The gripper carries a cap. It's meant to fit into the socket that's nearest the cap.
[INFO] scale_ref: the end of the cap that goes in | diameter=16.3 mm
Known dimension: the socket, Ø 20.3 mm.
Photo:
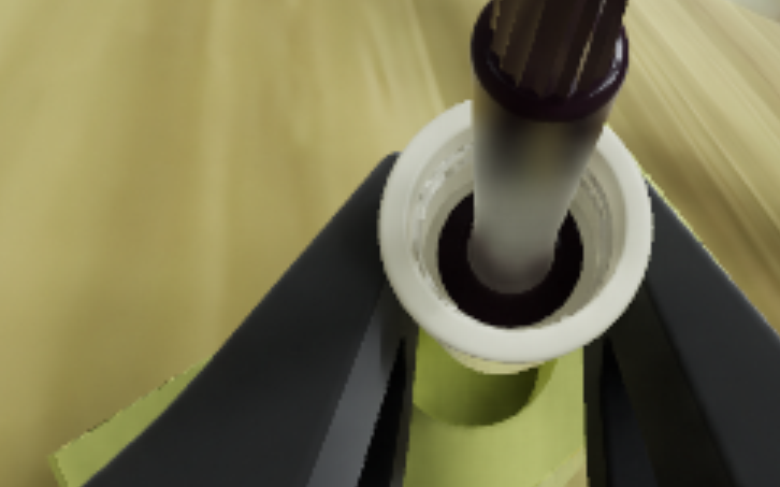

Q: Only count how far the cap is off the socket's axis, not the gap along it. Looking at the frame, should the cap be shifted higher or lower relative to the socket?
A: Lower

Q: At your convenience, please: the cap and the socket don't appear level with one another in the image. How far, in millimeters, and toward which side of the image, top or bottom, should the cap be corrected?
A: Toward the bottom, 2.4 mm

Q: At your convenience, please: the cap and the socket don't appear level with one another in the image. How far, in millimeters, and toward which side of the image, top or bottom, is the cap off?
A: Toward the top, 2.4 mm

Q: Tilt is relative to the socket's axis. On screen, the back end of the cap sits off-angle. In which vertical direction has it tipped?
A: Down

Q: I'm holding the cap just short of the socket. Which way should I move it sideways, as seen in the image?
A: Left.

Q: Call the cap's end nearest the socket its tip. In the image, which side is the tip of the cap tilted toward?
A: Right

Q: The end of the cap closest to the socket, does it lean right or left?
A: It leans right.
